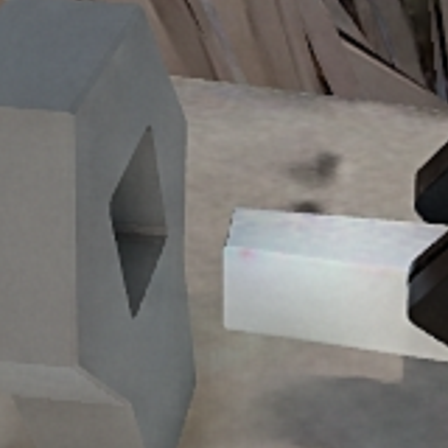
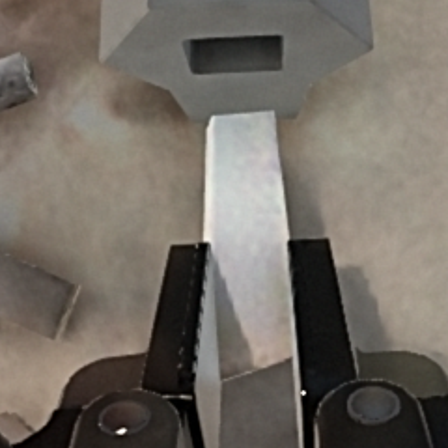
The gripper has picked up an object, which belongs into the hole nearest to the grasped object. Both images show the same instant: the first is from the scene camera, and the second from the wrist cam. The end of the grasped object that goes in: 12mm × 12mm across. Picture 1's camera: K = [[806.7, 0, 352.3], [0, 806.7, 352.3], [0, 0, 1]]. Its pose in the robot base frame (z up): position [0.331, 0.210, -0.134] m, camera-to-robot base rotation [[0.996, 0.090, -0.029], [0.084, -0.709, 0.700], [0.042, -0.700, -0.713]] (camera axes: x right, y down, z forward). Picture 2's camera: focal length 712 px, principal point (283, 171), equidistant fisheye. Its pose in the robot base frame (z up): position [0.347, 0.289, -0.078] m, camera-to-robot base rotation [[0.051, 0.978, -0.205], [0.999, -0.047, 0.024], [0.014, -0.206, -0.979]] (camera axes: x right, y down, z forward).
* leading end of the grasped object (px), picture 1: (224, 267)
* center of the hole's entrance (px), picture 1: (141, 222)
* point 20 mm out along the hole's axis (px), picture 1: (310, 236)
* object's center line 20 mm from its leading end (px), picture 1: (386, 284)
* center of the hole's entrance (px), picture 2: (235, 55)
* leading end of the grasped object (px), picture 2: (239, 118)
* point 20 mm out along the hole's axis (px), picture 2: (239, 169)
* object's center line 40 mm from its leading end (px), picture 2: (251, 349)
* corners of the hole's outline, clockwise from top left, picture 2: (180, 39), (286, 34), (284, 70), (191, 75)
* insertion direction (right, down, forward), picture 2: [-0.05, -0.98, 0.20]
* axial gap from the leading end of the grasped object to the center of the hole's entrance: 9.5 mm
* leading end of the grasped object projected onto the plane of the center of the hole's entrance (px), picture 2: (237, 67)
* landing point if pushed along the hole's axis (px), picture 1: (148, 260)

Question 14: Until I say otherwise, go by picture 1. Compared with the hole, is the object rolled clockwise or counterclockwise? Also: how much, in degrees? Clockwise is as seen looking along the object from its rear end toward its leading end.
clockwise, 10 degrees

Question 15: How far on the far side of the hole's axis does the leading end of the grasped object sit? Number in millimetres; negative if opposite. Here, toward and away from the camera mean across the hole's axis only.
3.7

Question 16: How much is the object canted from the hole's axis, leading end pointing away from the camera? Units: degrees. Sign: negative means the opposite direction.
-2

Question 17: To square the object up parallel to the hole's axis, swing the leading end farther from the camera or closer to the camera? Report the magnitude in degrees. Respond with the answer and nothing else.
farther, 2 degrees

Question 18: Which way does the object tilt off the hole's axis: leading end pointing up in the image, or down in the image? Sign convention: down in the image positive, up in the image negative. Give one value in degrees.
-1

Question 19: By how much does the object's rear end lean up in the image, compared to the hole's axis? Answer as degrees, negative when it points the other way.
-1

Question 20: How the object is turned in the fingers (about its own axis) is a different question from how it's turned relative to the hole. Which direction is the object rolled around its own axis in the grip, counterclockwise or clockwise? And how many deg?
clockwise, 11 degrees

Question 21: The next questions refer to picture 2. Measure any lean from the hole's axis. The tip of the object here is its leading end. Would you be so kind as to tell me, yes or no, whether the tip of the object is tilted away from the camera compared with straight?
No
